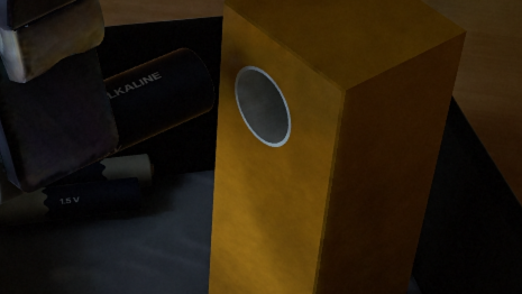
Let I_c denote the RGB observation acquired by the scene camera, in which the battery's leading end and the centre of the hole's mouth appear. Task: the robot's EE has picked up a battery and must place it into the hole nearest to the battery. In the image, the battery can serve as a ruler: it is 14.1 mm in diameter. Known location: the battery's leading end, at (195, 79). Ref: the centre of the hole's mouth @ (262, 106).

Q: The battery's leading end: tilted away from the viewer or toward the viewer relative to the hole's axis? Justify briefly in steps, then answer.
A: Leading end at (195, 79)
10 mm back along its center line: (155, 96)
If it were straight, that would be at (156, 96)
The difference has a component of 1.3 px away from the viewer
At about 2.32 px/mm, that's 1.3 / 2.32 = 0.6 mm
Its tail end leans asin(0.6 / 10) = 3° that way, so its leading end points toward the viewer
=> toward

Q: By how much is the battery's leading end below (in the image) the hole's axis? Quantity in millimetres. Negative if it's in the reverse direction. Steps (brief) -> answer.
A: Leading end at (195, 79), hole at (262, 106)
Gap along the axis ≈ 9.1 mm
Pushed straight in, it lands at (230, 64)
Its miss has a component of 52.2 px toward the top of the picture
Scale that way ≈ 4.8 px/mm
Offset = 52.2 / 4.8 = 10.9 mm
=> -10.9

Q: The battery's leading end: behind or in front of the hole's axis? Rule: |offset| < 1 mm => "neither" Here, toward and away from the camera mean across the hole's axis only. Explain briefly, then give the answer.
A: Leading end at (195, 79), hole at (262, 106)
Gap along the axis ≈ 9.1 mm
Pushed straight in, it lands at (230, 64)
Its miss has a component of 11.5 px away from the viewer
Scale that way ≈ 2.53 px/mm
Offset = 11.5 / 2.53 = 4.5 mm
=> behind
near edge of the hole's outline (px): (282, 98)
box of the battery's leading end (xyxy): [176, 47, 215, 111]
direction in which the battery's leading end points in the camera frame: [0.78, -0.42, 0.47]
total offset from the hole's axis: 11.8 mm
